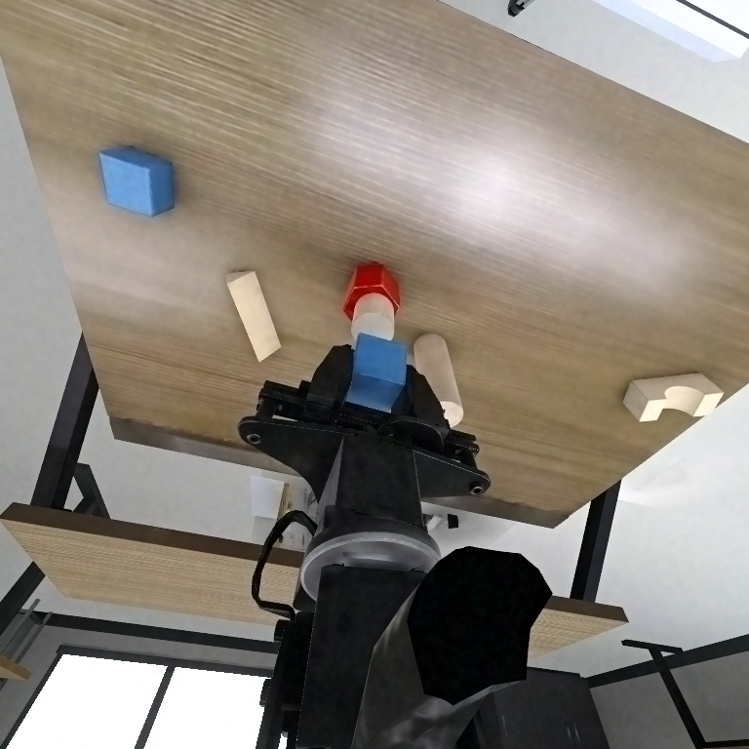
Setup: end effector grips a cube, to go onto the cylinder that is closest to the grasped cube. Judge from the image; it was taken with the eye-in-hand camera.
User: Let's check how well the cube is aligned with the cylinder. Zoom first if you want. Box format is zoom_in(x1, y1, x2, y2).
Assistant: zoom_in(300, 260, 440, 400)
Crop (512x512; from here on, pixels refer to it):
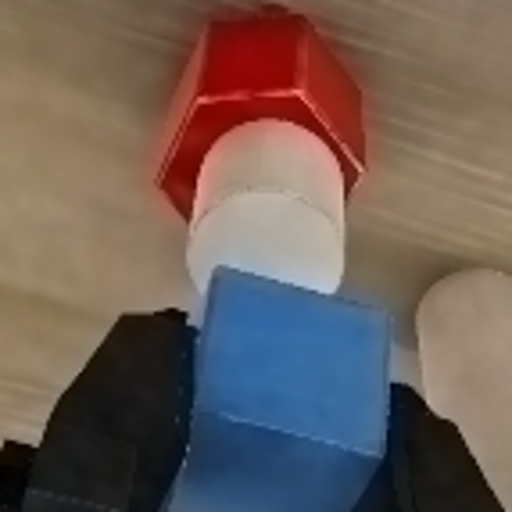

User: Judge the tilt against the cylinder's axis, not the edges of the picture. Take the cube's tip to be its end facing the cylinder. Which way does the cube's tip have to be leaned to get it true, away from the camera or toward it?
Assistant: Away

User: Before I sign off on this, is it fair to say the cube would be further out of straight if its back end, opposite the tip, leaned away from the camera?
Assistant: Yes

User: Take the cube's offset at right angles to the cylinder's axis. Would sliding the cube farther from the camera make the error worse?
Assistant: No

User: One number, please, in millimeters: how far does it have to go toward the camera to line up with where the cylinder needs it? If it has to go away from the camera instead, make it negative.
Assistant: -5.0 mm

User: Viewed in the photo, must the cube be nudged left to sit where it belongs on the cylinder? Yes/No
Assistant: Yes

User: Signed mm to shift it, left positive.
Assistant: 3.7 mm

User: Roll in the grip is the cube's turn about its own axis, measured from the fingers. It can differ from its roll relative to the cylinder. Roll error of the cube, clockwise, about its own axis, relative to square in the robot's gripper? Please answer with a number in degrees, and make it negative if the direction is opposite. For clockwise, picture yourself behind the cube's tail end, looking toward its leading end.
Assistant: -1.2

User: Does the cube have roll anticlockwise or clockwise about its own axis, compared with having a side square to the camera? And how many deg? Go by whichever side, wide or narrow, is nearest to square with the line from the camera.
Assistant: clockwise, 10.4°

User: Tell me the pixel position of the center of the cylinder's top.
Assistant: (265, 260)

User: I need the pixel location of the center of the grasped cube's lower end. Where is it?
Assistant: (280, 342)

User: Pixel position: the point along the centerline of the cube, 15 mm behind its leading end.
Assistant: (270, 415)

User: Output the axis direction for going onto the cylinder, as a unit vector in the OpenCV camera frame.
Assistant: [0.04, -0.62, 0.78]

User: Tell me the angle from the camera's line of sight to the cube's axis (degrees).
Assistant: 47.9°

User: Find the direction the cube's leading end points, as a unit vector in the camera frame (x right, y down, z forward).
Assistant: [0.11, -0.78, 0.62]

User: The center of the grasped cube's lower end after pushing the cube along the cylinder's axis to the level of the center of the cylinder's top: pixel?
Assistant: (287, 238)

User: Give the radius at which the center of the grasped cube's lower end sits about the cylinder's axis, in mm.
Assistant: 6.2 mm
